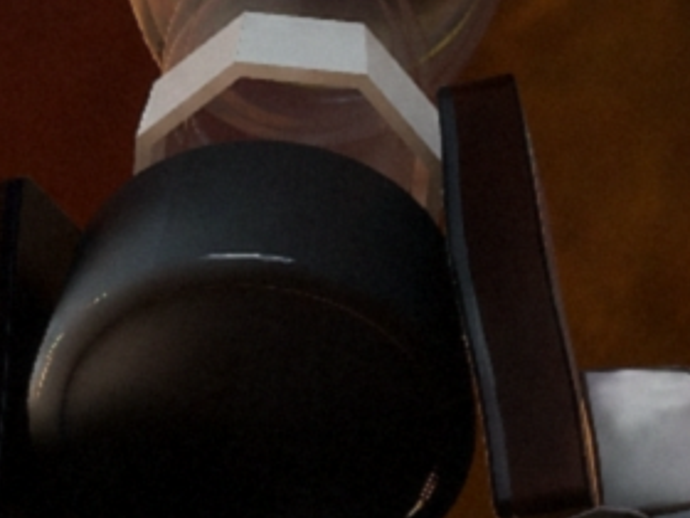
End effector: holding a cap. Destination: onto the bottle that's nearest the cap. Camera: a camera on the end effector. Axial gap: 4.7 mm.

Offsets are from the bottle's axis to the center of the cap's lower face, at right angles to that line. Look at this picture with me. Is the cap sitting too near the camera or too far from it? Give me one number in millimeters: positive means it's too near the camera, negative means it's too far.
-7 mm
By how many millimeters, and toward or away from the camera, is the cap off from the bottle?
7 mm away from the camera.
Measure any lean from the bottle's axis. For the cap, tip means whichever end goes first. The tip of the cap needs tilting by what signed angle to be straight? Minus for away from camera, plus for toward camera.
-8.5°
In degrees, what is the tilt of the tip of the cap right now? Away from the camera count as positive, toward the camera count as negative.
-8.5°
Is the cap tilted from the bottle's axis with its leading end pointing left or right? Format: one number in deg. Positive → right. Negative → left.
0.5
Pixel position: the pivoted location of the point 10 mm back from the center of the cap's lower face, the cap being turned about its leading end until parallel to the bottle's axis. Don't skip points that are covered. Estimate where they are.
(261, 362)
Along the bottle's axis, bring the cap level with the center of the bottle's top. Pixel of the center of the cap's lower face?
(270, 275)
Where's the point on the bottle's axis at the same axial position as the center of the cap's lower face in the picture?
(282, 235)
